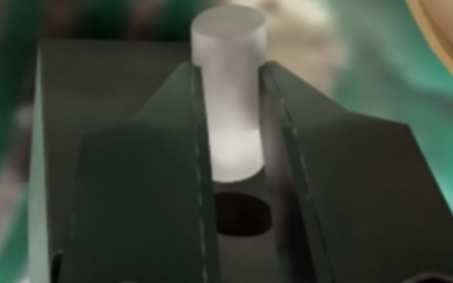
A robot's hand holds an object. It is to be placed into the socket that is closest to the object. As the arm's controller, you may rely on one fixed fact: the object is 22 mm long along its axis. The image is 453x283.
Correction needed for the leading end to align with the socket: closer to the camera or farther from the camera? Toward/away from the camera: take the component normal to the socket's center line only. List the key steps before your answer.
Leading end at (230, 163), socket at (234, 213)
Gap along the axis ≈ 10.2 mm
Pushed straight in, it lands at (220, 224)
Its miss has a component of 13.1 px closer to the camera
Scale that way ≈ 4.45 px/mm
Offset = 13.1 / 4.45 = 2.9 mm
=> farther
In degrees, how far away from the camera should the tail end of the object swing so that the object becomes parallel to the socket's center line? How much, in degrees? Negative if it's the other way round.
3
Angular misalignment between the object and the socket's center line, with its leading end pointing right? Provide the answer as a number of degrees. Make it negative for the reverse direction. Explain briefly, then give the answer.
Leading end at (230, 163)
20 mm back along its center line: (220, 35)
If it were straight, that would be at (251, 34)
The difference has a component of 30.7 px left
At about 7.9 px/mm, that's 30.7 / 7.9 = 3.9 mm
Its tail end leans asin(3.9 / 20) = 11° that way, so its leading end points right
=> 11
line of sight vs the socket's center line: 53°
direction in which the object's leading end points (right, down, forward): [0.08, 0.89, 0.44]
